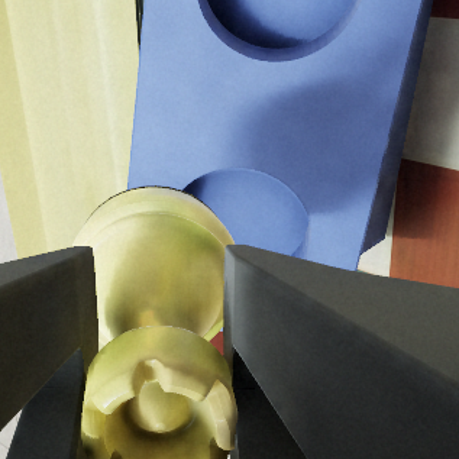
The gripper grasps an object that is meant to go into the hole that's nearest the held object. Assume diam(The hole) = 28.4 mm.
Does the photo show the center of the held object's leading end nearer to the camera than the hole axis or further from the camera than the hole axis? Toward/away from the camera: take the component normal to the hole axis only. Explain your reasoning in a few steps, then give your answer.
Leading end at (152, 256), hole at (236, 236)
Gap along the axis ≈ 35.9 mm
Pushed straight in, it lands at (182, 174)
Its miss has a component of 47.0 px nearer to the camera
Scale that way ≈ 4.75 px/mm
Offset = 47.0 / 4.75 = 9.9 mm
Final answer: nearer
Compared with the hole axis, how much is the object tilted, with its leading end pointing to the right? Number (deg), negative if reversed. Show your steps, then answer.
Leading end at (152, 256)
30 mm back along its center line: (157, 371)
If it were straight, that would be at (112, 368)
The difference has a component of 44.7 px to the right
At about 8.51 px/mm, that's 44.7 / 8.51 = 5.3 mm
Its tail end leans asin(5.3 / 30) = 10° that way, so its leading end points to the left
Final answer: -10
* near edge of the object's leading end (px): (167, 185)
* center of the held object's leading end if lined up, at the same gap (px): (222, 331)
